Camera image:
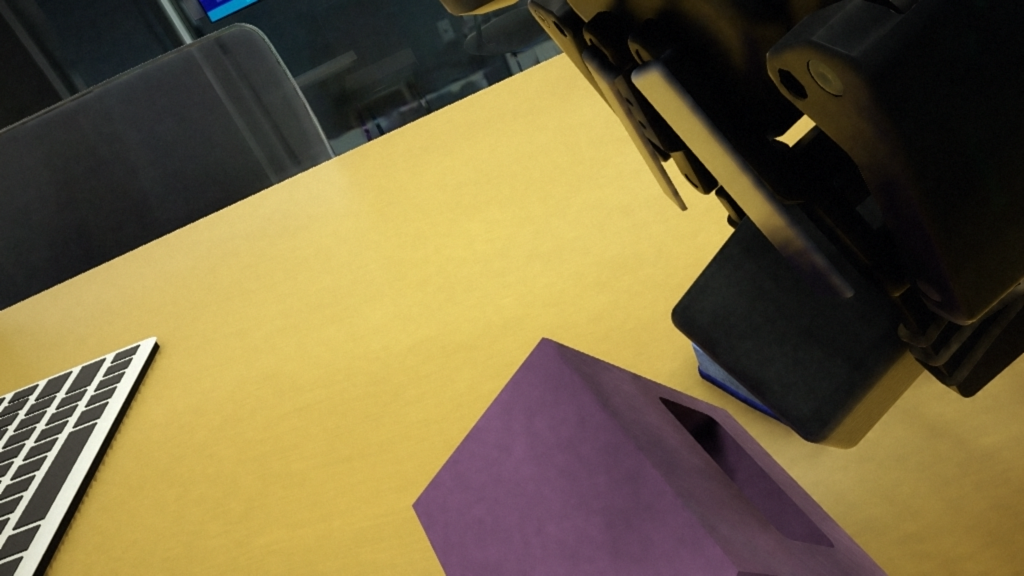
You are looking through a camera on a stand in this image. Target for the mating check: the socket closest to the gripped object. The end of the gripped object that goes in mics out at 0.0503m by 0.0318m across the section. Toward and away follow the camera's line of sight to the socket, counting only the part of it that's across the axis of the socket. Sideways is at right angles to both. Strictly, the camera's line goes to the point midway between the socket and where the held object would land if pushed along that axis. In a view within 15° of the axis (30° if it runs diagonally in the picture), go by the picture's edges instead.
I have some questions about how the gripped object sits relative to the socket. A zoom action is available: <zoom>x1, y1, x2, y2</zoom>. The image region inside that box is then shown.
<zoom>360, 76, 860, 576</zoom>
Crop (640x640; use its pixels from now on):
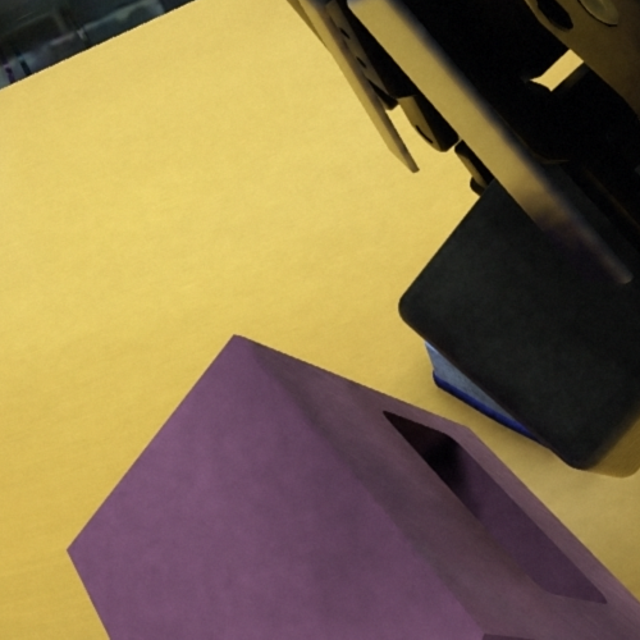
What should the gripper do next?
Roll the gripped object 8 degrees clockwise, as seen from its back end. Move the gripped object 12.1 mm to the right and 9.2 mm further from the camera. Then slide it straight in.
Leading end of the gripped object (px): [502, 396]
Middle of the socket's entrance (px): [491, 503]
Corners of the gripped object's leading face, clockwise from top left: [388, 311], [448, 335], [619, 484], [571, 475]
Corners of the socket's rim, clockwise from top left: [375, 406], [451, 435], [614, 606], [543, 592]
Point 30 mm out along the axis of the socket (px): [588, 395]
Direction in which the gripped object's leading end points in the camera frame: [-0.57, 0.79, 0.23]
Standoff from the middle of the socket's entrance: 20.0 mm
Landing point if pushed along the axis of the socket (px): [437, 469]
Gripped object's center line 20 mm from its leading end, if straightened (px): [569, 319]
